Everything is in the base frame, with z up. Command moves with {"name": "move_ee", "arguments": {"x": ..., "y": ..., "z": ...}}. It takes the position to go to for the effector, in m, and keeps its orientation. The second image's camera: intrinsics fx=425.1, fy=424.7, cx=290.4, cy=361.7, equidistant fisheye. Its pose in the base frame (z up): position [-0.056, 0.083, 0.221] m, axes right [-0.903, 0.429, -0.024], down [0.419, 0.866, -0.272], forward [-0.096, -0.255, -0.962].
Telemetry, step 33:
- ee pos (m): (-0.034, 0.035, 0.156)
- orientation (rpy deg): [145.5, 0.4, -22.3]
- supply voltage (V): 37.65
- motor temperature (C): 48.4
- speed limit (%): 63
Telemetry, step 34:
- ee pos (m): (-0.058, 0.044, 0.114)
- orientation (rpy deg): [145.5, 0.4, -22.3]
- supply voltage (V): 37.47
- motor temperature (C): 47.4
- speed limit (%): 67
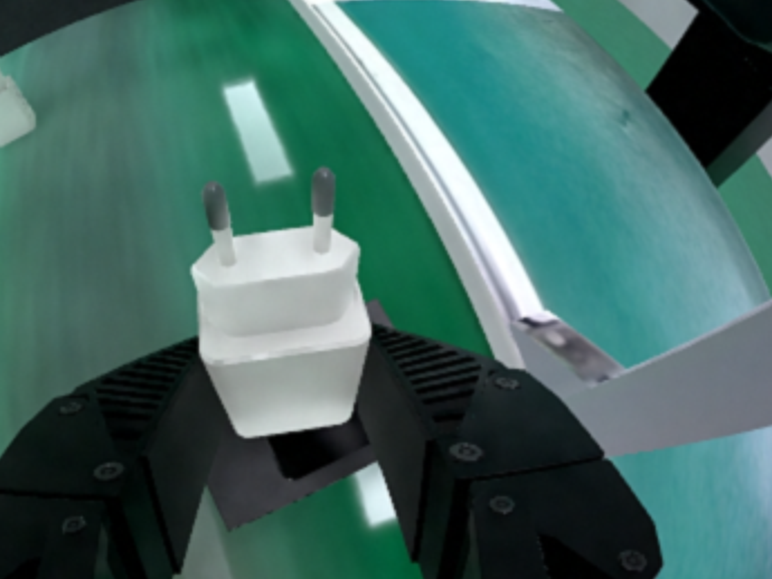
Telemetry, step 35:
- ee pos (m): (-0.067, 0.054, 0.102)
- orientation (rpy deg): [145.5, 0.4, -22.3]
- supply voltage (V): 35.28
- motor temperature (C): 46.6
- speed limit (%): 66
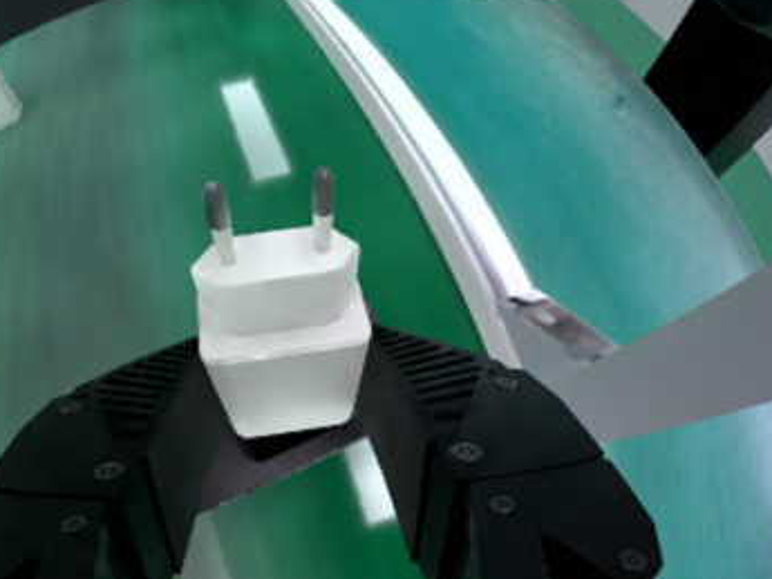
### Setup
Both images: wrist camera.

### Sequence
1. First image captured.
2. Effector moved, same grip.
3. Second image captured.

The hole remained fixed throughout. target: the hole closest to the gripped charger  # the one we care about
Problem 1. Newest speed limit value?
66%
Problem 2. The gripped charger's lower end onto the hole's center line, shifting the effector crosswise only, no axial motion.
{"name": "move_ee", "arguments": {"x": -0.067, "y": 0.054, "z": 0.102}}
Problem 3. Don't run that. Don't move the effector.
{"name": "move_ee", "arguments": {"x": -0.067, "y": 0.054, "z": 0.102}}
